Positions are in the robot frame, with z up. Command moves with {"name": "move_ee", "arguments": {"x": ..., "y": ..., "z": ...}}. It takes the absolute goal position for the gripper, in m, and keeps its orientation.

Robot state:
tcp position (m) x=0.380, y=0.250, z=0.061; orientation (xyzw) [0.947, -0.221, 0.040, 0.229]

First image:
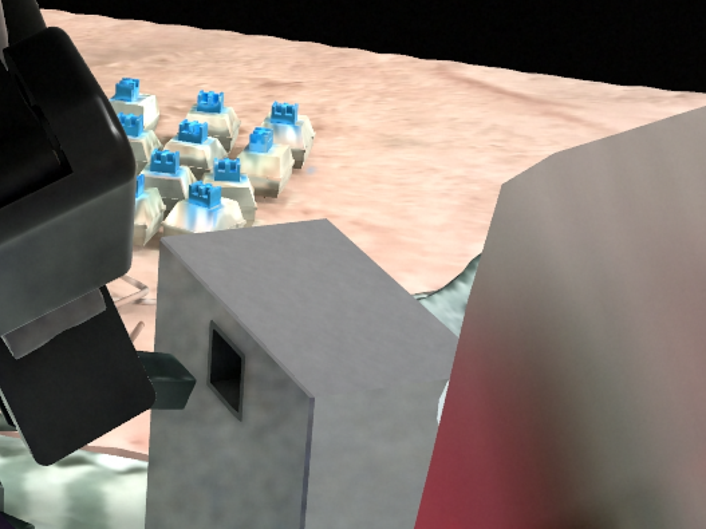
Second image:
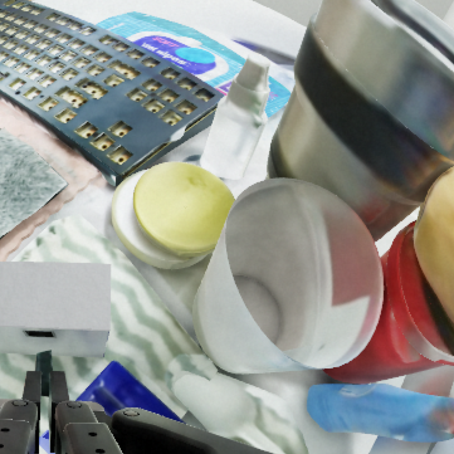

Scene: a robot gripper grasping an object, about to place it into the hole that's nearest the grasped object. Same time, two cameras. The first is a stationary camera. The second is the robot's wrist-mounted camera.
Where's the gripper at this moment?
x=0.380, y=0.250, z=0.061

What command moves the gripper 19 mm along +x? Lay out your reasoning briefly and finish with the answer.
Now at x=0.380, y=0.250, z=0.061
Move by x=0.019, y=0.000, z=0.000
x: 0.380 + 0.019 = 0.399
y: 0.250 + 0.000 = 0.250
z: 0.061 + 0.000 = 0.061
=> {"name": "move_ee", "arguments": {"x": 0.399, "y": 0.250, "z": 0.061}}
